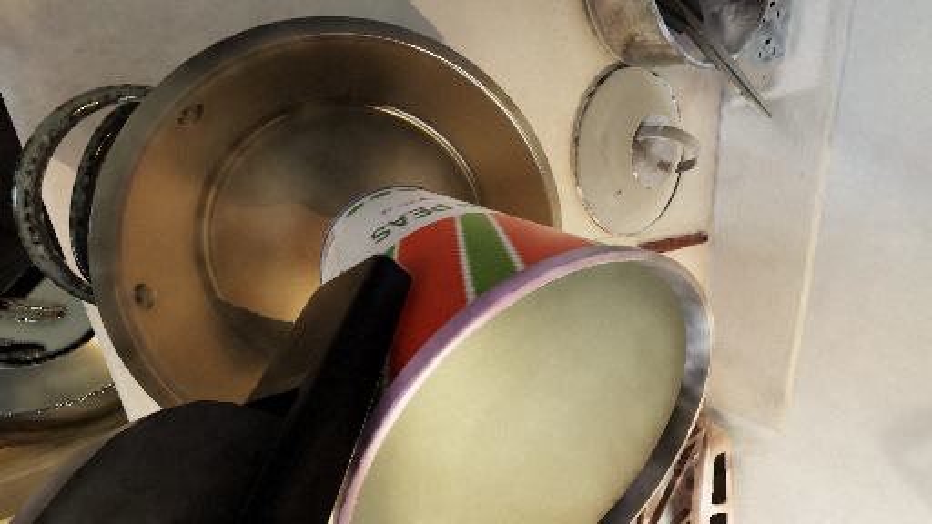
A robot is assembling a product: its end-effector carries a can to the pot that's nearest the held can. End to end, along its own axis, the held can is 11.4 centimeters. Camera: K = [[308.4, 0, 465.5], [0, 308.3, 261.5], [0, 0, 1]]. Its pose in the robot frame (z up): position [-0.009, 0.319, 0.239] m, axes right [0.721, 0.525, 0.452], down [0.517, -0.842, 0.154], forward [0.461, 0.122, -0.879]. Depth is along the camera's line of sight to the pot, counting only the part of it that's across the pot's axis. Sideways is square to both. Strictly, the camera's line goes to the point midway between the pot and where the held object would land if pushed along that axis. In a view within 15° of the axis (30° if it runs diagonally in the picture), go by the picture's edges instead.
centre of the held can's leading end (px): [404, 263]
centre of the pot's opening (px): [401, 265]
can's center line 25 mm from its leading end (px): [419, 281]
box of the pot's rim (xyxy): [116, 35, 556, 455]
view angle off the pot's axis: 18.1°
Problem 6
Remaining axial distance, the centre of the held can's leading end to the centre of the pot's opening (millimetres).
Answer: Can't tell exactly from this far: probably 2 to 19 mm. A closer look would help.
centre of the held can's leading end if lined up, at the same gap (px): [405, 268]
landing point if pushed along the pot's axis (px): [400, 261]
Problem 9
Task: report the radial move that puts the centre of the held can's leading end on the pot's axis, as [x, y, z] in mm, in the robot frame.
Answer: [1.5, -1.4, 0.0]
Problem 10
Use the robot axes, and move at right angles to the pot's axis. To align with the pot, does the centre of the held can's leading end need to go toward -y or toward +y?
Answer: -y
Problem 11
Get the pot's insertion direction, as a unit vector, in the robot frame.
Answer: [0.00, 0.00, -1.00]
